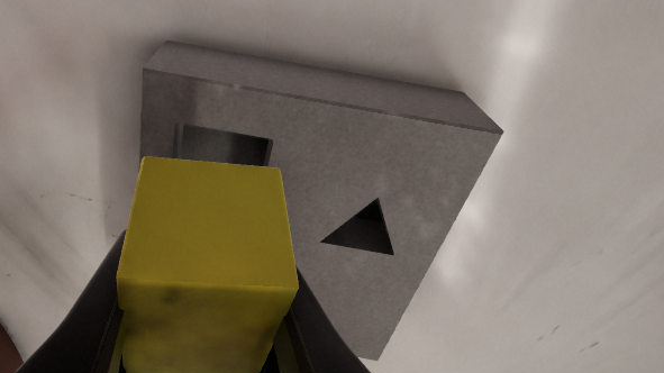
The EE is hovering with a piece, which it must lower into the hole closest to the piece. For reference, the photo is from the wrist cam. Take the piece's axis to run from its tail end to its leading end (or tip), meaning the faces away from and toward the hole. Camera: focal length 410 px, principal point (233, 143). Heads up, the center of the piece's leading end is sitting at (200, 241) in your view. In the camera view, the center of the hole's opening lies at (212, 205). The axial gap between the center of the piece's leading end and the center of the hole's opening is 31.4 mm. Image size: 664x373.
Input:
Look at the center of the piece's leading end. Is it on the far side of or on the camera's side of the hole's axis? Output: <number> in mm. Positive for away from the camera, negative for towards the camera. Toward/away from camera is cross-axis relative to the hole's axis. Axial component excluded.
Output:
-13.1

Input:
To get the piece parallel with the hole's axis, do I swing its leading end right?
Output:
Yes

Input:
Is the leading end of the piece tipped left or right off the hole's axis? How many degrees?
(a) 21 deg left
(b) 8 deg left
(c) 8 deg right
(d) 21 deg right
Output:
b

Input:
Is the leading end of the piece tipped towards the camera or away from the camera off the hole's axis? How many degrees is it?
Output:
Towards, 9 deg

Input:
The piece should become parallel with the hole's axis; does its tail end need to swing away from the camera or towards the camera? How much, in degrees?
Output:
Towards, 9 deg
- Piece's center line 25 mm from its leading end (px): (196, 340)
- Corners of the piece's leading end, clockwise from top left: (142, 153), (281, 166), (240, 301), (142, 296)
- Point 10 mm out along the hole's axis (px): (208, 225)
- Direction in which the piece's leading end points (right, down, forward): [-0.02, -0.65, 0.76]
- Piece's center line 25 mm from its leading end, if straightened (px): (181, 327)
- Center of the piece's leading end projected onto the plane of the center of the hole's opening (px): (216, 174)
